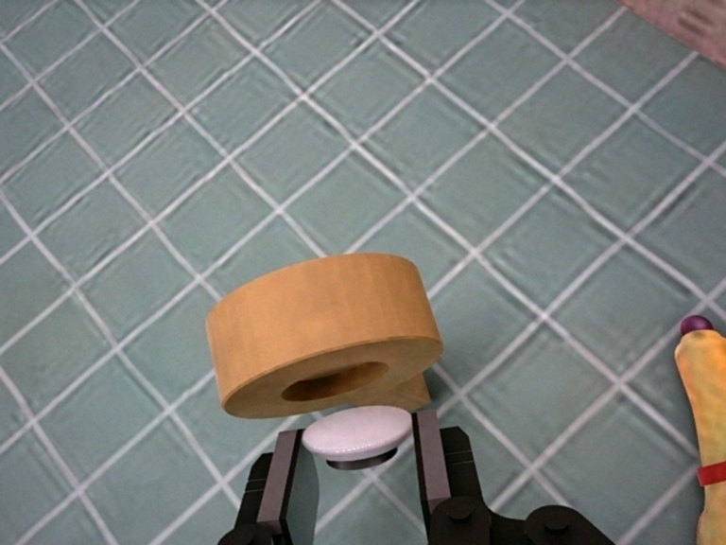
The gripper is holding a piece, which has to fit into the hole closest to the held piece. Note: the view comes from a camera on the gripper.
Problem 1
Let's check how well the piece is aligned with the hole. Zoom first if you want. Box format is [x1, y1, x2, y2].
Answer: [190, 300, 420, 530]
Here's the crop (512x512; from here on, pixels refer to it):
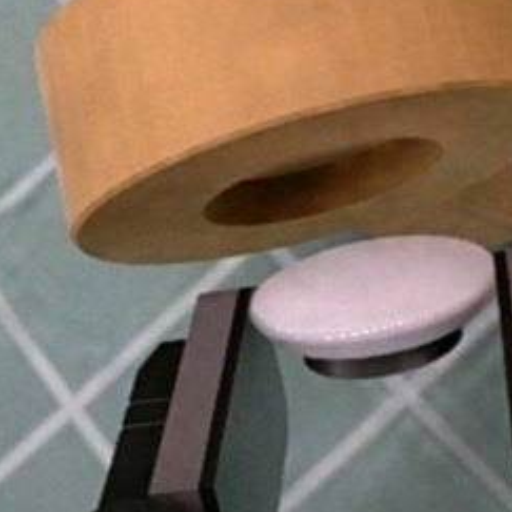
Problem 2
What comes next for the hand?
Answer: Swing the piece's back end 5 deg right and 30 deg to the near side, pivoting on its leading end. Move the piece 2.8 mm left and 10.8 mm to the far side. Then push it straight in.
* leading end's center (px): (368, 257)
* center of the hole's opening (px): (324, 183)
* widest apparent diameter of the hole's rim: 250 px
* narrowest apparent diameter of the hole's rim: 60 px
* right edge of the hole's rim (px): (444, 150)
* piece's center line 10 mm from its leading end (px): (382, 337)
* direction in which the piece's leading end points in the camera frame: [-0.17, -0.98, -0.13]
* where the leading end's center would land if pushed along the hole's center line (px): (341, 157)
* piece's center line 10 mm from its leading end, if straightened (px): (390, 341)
